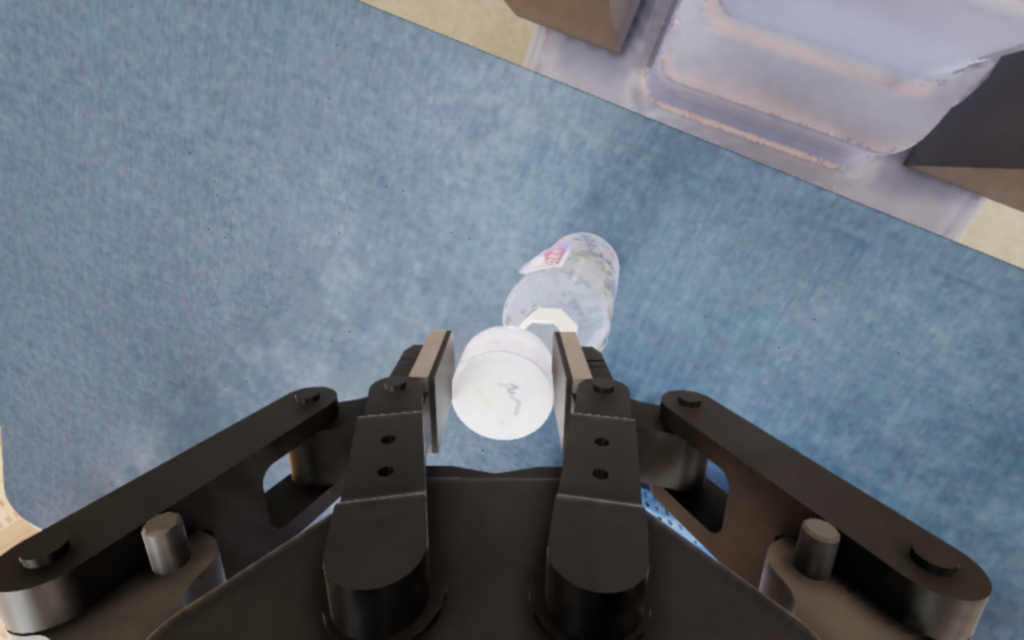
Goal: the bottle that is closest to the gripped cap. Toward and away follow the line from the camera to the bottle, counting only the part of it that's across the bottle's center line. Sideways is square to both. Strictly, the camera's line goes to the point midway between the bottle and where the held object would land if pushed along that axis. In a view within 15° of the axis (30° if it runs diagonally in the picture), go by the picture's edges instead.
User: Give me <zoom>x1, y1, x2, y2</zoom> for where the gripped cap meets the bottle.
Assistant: <zoom>430, 240, 630, 440</zoom>
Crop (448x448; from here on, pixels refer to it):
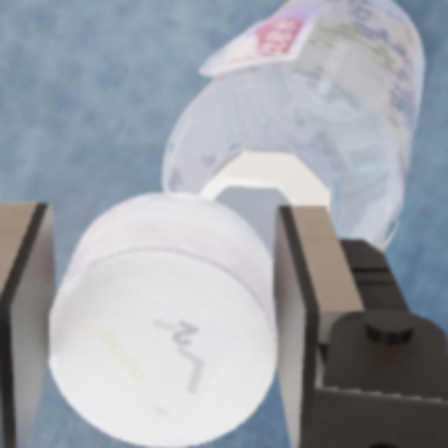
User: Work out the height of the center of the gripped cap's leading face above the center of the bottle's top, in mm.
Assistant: 40.3 mm
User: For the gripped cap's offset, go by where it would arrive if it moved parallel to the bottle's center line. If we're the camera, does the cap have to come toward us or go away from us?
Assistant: away from us
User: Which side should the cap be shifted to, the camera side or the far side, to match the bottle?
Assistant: The far side, 4.8 mm.
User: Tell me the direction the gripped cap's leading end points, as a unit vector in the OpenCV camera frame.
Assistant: [0.08, -0.37, 0.92]
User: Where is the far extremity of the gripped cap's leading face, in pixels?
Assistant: [131, 363]
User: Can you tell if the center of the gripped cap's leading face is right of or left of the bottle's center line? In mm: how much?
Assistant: Left, 8.3 mm
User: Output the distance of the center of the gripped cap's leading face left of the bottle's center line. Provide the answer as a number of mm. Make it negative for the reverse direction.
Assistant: 8.3
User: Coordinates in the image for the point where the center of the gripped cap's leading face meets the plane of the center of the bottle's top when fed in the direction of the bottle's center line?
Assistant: [224, 201]
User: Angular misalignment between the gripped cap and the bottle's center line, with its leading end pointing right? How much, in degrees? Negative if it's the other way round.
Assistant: -10
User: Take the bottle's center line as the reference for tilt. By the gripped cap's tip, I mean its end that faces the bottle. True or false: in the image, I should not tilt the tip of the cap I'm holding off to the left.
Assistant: True
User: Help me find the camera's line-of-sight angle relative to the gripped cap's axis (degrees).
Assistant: 28°
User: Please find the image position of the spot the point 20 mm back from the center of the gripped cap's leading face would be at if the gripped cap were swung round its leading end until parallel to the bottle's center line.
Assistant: [139, 340]
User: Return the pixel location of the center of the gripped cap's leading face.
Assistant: [173, 284]
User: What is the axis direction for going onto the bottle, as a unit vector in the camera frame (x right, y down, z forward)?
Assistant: [0.24, -0.31, 0.92]
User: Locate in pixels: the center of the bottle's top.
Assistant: [251, 242]
